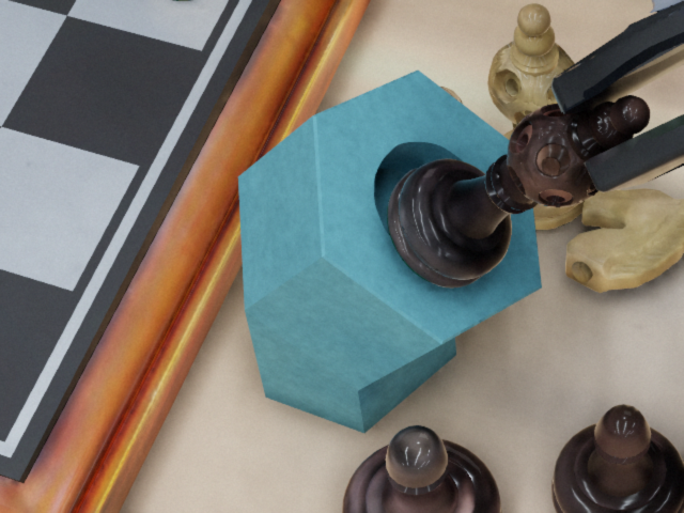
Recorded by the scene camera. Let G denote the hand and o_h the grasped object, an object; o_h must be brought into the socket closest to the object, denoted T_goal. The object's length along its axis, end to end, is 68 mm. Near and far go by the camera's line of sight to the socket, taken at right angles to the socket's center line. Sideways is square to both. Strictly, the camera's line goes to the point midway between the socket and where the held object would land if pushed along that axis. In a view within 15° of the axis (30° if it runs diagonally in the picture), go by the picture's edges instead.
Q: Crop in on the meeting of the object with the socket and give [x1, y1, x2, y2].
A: [274, 40, 684, 450]
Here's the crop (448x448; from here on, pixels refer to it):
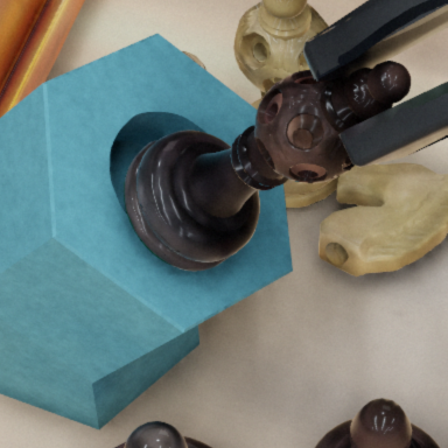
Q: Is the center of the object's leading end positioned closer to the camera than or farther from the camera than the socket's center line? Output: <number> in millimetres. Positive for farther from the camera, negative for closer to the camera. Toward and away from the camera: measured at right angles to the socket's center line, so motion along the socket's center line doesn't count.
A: -4.2
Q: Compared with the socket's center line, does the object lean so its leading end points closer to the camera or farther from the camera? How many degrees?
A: Closer, 1 deg
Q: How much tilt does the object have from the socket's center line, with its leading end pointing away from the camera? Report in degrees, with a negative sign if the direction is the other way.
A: -1
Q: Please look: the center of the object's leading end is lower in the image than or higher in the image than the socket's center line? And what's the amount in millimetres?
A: Lower, 5.7 mm
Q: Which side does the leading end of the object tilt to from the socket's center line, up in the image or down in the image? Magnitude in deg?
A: Up, 1 deg
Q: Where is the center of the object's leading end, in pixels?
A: (180, 206)
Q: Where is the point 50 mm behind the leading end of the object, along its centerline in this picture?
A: (335, 111)
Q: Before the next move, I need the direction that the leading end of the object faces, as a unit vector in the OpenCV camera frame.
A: [-0.52, 0.33, 0.79]
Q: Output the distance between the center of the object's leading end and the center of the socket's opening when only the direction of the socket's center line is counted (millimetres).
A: 2.4 mm
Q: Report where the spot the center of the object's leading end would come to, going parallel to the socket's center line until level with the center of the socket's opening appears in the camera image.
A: (174, 210)
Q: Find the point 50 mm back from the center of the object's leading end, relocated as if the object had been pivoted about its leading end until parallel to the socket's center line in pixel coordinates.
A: (328, 110)
